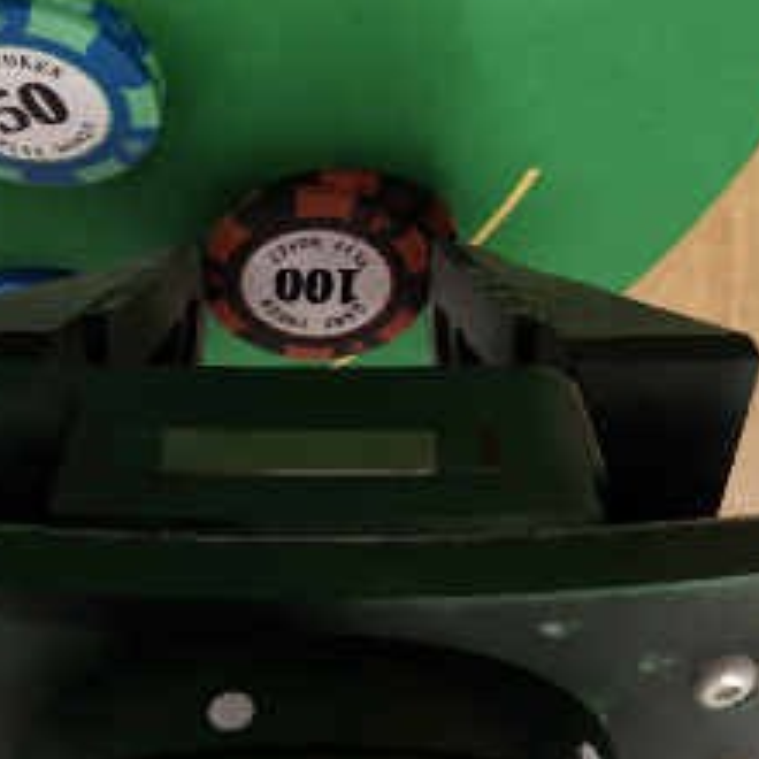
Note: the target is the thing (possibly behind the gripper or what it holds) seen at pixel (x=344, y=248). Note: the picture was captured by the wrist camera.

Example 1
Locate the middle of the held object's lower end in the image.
(316, 272)

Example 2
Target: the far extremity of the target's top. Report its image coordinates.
(341, 303)

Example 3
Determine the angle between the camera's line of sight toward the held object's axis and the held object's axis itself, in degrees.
44.8 degrees

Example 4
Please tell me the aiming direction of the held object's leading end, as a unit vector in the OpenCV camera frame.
[-0.03, -0.66, 0.75]

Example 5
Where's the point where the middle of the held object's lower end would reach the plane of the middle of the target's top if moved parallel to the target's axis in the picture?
(317, 247)

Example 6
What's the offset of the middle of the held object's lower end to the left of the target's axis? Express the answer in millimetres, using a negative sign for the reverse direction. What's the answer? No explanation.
5

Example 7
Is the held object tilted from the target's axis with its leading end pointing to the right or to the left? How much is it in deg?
Left, 1.3 degrees

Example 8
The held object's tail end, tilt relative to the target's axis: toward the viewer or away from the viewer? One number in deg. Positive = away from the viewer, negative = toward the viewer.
-14.7

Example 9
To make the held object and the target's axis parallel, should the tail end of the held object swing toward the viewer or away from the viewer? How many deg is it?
Away, 14.7 degrees

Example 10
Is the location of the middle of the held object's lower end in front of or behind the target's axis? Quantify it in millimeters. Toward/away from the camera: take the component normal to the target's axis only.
0 mm

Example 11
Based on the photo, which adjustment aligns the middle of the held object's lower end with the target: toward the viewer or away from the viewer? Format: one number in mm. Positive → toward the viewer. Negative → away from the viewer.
0
